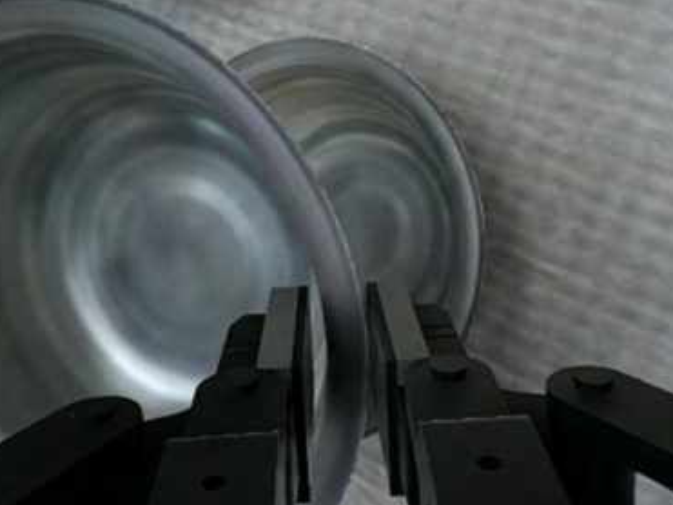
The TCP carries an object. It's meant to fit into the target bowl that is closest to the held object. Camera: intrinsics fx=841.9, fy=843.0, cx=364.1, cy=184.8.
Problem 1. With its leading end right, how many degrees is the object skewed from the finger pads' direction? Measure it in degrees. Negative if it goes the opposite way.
25

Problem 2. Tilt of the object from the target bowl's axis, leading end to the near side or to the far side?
far side

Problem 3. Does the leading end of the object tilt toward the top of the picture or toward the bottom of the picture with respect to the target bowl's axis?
up

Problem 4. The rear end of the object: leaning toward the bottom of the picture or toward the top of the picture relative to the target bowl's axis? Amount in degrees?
13° down

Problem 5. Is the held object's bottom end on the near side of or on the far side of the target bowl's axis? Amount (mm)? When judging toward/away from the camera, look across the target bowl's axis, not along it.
11 mm to the near side

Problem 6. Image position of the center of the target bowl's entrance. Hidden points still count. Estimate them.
[293, 239]

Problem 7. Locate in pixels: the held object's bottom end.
[187, 261]

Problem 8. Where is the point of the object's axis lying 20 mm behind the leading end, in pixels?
[139, 285]

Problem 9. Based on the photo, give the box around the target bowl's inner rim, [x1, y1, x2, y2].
[157, 59, 462, 422]

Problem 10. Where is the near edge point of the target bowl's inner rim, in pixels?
[461, 223]

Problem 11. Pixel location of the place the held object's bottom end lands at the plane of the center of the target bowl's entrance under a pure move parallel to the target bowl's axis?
[323, 246]
